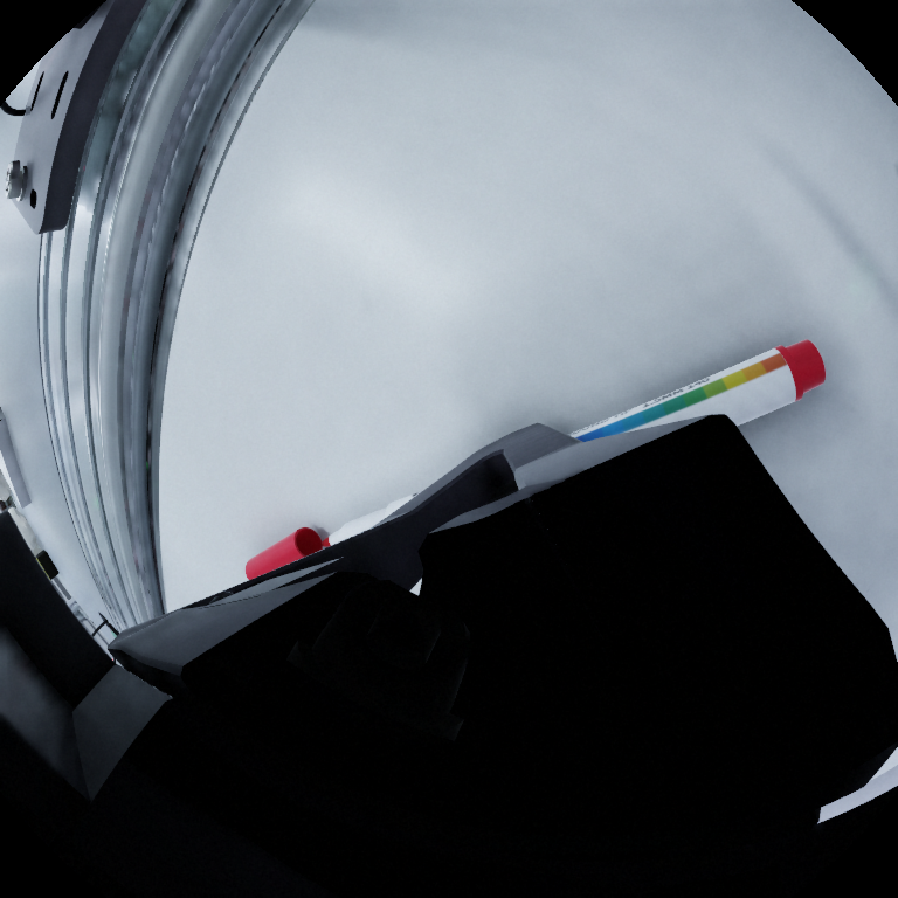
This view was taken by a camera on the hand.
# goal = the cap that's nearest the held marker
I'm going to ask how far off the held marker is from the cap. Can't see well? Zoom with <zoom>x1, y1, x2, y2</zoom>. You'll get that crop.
<zoom>250, 500, 370, 620</zoom>
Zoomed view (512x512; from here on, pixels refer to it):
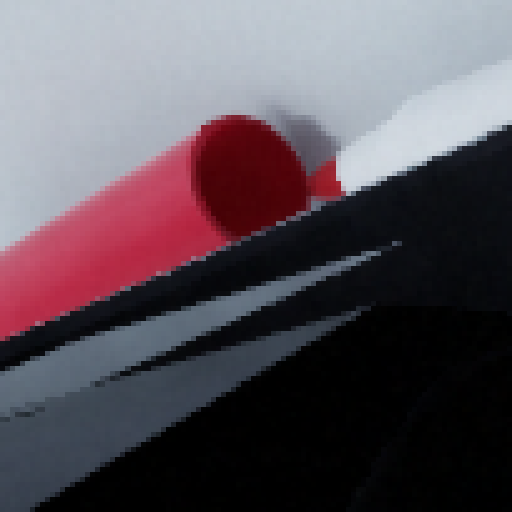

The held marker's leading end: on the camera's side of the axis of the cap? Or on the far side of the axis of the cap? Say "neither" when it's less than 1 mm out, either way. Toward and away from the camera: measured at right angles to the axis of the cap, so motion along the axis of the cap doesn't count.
far side

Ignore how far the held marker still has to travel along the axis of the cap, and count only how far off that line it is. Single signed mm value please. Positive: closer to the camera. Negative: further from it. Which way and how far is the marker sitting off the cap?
-4.0

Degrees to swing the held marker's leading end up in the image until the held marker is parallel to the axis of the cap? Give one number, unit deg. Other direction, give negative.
-7

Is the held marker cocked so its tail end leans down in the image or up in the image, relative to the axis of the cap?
down
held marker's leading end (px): (310, 187)
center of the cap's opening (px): (251, 182)
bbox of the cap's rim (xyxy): [197, 122, 305, 243]
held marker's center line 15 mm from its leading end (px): (431, 150)
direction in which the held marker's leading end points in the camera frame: [-0.78, 0.34, 0.53]
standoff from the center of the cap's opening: 0.0009 m
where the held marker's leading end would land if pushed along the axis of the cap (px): (304, 191)
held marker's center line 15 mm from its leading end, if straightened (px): (427, 122)
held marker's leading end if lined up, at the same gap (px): (257, 179)
